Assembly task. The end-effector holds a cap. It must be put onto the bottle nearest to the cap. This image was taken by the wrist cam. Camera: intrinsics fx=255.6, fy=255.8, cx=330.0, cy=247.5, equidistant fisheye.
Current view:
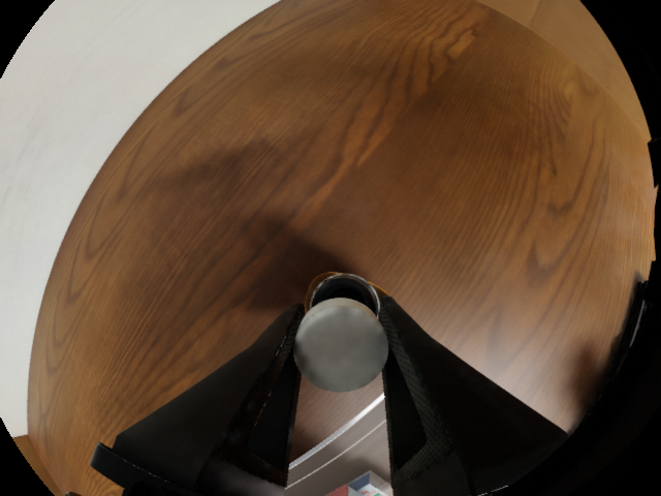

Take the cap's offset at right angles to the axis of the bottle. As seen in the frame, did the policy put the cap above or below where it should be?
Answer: Below
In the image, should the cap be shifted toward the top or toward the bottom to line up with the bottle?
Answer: Toward the top
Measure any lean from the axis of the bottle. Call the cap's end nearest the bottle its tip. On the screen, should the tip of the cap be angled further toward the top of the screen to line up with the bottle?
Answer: No
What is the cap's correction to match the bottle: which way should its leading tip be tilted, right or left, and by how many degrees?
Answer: Right, 6 degrees
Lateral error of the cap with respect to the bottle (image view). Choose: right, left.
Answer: Left
